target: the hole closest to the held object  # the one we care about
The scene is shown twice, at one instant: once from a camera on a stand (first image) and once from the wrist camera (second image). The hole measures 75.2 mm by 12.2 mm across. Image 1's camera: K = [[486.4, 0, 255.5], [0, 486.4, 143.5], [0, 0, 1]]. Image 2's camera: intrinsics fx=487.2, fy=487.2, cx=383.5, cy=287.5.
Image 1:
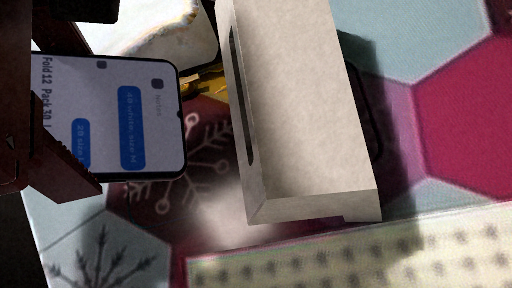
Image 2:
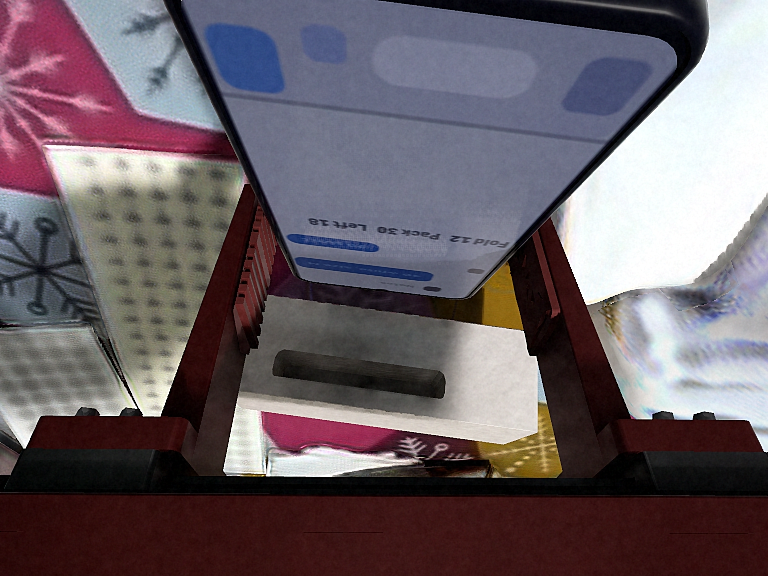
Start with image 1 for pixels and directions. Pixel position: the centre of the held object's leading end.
[182, 118]
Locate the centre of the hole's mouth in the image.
[240, 93]
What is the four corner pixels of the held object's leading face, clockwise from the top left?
[179, 65], [189, 168], [186, 174], [176, 73]
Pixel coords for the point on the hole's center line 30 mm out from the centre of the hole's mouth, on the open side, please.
[179, 96]
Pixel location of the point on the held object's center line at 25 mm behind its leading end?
[135, 116]
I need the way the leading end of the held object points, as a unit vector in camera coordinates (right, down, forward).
[0.93, 0.01, 0.36]
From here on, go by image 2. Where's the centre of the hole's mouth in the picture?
[359, 373]
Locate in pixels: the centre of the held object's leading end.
[382, 282]
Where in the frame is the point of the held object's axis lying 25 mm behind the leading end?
[386, 265]
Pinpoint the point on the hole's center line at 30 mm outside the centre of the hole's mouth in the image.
[360, 355]
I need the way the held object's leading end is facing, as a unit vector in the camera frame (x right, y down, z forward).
[-0.05, 0.25, 0.97]
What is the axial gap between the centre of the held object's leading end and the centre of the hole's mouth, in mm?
26
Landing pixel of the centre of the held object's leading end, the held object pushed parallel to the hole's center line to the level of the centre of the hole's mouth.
[379, 305]
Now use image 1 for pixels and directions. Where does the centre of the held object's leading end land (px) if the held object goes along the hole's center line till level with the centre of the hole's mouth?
[229, 115]
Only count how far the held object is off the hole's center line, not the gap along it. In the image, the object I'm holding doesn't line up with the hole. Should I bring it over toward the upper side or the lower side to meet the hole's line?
upper
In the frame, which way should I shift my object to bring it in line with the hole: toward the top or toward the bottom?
top
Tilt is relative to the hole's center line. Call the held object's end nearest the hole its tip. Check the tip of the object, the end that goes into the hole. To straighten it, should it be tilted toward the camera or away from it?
Toward the camera
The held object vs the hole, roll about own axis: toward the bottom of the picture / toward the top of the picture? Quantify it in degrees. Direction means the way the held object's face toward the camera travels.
1° up
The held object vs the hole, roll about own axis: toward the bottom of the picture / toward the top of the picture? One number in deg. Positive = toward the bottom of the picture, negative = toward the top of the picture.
-1
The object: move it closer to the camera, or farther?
Closer
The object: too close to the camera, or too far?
Too far
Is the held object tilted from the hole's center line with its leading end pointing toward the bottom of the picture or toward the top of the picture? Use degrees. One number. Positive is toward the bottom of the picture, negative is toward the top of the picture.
5
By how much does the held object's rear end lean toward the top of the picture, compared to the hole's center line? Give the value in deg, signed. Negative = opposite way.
5
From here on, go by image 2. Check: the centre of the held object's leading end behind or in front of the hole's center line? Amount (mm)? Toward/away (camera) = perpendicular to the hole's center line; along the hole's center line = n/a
32 mm behind
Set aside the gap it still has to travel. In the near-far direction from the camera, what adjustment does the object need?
Move it nearer the camera.
